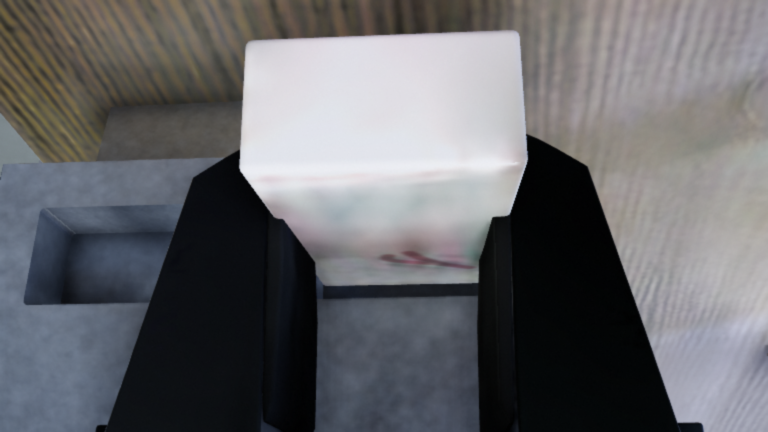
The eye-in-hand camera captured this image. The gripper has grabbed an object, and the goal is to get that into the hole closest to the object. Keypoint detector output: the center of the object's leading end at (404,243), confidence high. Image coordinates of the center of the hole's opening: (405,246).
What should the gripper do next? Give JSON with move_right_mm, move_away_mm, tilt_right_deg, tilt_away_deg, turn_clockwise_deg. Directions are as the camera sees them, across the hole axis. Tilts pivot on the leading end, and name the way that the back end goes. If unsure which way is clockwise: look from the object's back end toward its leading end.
{"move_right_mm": 0.1, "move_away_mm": 0.0, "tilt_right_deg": 1, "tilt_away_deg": 6, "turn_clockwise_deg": 0}

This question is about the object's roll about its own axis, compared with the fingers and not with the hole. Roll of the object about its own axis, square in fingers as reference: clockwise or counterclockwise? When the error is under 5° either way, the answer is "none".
none
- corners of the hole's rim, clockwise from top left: (315,200), (494,195), (500,295), (312,299)
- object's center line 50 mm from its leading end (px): (387,134)
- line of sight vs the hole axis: 20°
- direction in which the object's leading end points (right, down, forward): [0.06, 0.28, 0.96]
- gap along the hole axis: 1 mm
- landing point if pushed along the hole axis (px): (404,246)
